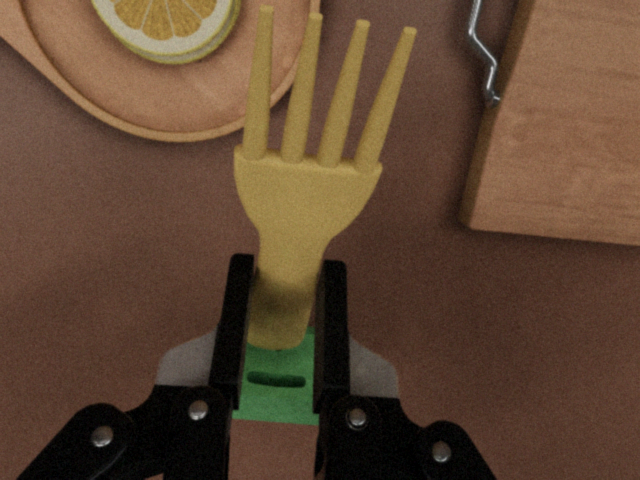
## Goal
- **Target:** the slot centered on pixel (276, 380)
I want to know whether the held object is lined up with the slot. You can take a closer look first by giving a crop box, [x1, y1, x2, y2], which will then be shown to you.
[150, 130, 420, 400]
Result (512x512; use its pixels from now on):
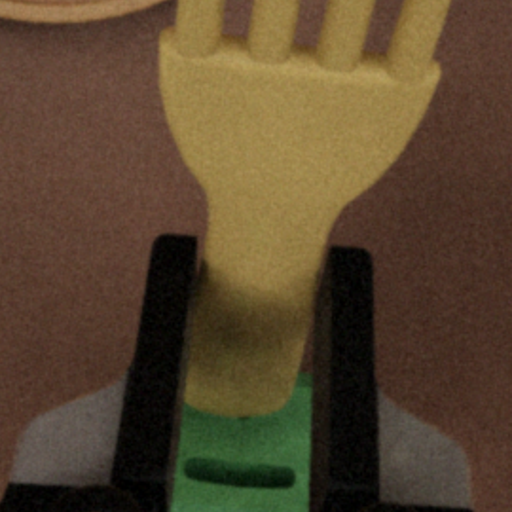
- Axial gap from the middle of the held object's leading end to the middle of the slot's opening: 0.0022 m
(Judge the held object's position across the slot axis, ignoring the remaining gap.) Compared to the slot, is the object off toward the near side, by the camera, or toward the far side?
Toward the far side, 13.0 mm.
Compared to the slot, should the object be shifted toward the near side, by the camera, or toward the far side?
Toward the near side, 13.0 mm.
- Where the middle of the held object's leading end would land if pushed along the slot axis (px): (230, 414)
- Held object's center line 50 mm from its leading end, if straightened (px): (268, 296)
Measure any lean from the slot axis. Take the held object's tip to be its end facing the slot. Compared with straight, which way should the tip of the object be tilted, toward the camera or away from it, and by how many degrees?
Toward the camera, 11°
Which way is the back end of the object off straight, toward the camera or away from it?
Toward the camera, by 11°.
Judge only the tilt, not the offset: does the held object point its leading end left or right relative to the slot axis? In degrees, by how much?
Right, 1°
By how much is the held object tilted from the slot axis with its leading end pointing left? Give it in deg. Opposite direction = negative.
-1
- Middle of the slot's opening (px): (240, 474)
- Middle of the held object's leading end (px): (231, 410)
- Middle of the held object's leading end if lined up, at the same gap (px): (241, 470)
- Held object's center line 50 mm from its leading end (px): (247, 339)
